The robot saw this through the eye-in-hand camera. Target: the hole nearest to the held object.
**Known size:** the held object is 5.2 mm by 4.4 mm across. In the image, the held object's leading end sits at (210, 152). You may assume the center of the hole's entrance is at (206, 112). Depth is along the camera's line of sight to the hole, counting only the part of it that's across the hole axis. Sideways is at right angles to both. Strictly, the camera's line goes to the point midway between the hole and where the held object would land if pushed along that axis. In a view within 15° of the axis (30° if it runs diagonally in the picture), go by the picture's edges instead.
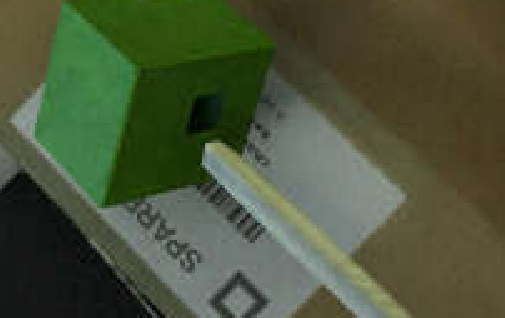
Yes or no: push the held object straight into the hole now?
No. Swing the held object's tail end 7° further from the camera, pivoting on its leading end. Roll it 3° clockwise, as seen from its tail end. Move the held object 4.7 mm toward the top of the picture and 2.1 mm further from the camera. Then push it straight in.
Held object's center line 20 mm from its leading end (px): (276, 215)
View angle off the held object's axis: 49°
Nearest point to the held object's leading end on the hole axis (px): (233, 137)
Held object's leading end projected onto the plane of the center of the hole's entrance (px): (184, 127)
